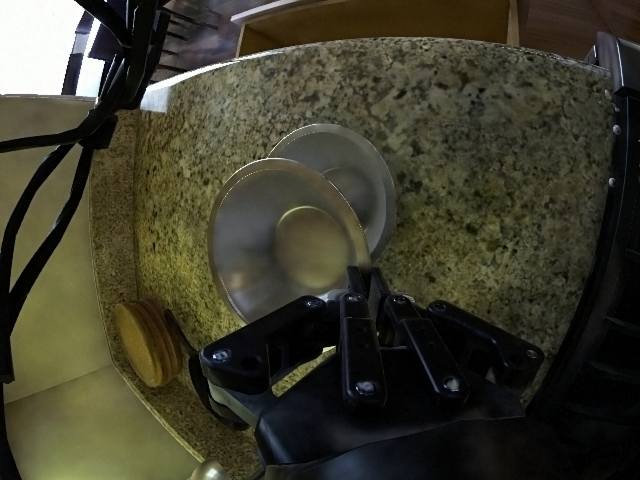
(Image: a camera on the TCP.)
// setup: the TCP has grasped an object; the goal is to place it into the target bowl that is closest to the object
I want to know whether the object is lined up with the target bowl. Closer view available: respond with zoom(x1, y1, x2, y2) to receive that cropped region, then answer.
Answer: zoom(230, 50, 550, 370)
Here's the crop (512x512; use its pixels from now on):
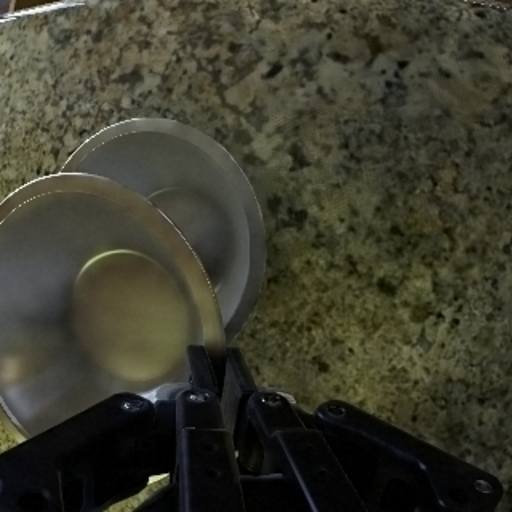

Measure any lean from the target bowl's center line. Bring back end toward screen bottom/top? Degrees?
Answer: Toward screen top, 2°

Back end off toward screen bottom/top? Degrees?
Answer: Toward screen bottom, 2°

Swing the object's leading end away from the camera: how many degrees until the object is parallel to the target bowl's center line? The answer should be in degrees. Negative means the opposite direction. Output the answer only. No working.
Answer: 0

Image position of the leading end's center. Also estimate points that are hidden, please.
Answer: (127, 319)

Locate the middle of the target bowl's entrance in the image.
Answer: (136, 248)

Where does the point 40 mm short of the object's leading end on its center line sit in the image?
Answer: (78, 337)

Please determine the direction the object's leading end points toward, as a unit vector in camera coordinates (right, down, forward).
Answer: [0.50, -0.17, 0.85]

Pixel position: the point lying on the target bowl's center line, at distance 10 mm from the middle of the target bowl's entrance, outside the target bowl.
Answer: (126, 249)

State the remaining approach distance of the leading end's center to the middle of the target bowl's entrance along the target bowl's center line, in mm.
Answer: 17 mm

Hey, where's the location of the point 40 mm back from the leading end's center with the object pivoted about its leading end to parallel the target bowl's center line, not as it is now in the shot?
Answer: (77, 335)

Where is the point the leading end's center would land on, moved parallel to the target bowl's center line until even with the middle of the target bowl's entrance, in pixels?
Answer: (144, 314)
